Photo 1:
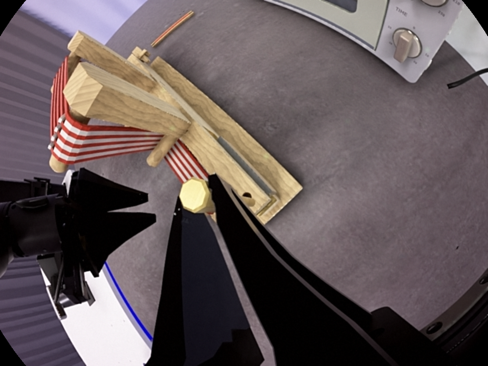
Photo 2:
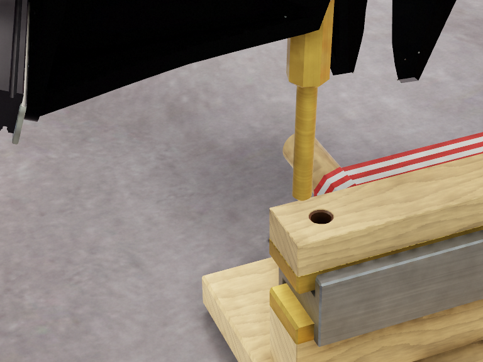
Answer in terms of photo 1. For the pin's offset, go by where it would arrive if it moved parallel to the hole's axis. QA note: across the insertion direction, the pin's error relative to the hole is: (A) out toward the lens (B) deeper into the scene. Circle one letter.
A
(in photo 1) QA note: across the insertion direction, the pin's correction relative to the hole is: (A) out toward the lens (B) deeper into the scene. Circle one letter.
B
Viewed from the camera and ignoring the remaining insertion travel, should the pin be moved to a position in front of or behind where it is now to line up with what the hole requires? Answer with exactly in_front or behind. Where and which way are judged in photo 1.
behind
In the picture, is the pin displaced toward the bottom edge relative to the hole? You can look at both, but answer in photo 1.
Yes
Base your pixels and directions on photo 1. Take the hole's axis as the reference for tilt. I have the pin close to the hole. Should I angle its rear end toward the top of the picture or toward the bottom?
Bottom
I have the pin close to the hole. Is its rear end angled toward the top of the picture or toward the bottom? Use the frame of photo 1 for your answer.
Top
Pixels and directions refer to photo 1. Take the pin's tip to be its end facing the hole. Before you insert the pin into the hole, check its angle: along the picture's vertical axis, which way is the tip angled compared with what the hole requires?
Down
